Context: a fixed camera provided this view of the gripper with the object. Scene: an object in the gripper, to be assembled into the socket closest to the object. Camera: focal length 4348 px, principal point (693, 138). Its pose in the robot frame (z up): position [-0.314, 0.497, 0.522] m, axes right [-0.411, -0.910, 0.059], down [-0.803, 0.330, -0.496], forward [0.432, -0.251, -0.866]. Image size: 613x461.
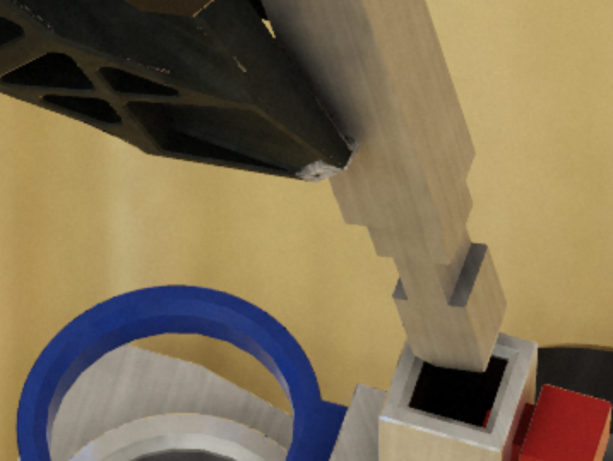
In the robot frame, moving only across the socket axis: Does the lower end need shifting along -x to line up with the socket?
Yes

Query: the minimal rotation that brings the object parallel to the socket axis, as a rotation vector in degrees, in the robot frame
[8, -14, 0]

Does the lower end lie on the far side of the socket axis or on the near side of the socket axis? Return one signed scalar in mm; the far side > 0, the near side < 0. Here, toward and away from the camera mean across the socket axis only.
2.5

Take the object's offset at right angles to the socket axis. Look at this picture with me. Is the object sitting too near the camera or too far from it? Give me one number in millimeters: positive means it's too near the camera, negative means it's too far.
-2.5 mm

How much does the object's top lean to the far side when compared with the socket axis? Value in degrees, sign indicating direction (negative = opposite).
9

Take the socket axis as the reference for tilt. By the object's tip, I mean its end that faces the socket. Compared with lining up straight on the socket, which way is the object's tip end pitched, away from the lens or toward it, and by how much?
Toward the lens, 9°

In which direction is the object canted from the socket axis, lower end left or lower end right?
Right

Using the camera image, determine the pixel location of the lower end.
(467, 348)

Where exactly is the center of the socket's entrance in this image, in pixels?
(458, 379)

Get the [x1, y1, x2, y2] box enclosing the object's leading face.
[428, 319, 505, 377]

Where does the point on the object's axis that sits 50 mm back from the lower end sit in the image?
(371, 76)

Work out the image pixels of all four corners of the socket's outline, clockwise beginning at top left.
(429, 330), (513, 353), (487, 428), (403, 405)

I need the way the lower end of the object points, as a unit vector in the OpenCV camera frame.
[0.17, 0.62, 0.77]

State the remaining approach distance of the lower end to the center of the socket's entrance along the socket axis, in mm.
2.9 mm

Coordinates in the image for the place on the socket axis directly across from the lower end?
(458, 367)

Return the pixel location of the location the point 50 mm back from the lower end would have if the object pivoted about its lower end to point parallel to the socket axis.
(474, 134)

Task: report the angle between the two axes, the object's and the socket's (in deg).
16°
